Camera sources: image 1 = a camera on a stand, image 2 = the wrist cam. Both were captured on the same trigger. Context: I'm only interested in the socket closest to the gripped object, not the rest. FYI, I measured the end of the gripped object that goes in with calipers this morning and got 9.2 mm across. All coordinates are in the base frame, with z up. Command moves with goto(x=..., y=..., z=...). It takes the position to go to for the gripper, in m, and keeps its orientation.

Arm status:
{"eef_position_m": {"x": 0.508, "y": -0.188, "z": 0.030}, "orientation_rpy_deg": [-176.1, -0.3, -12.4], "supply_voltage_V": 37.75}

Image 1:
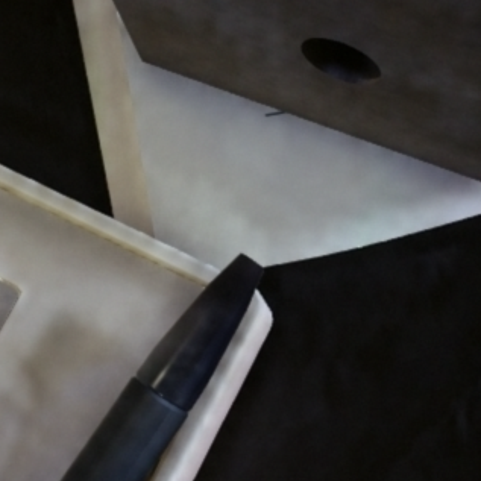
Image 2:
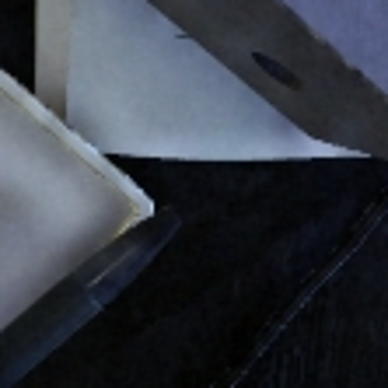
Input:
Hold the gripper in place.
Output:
goto(x=0.508, y=-0.188, z=0.030)
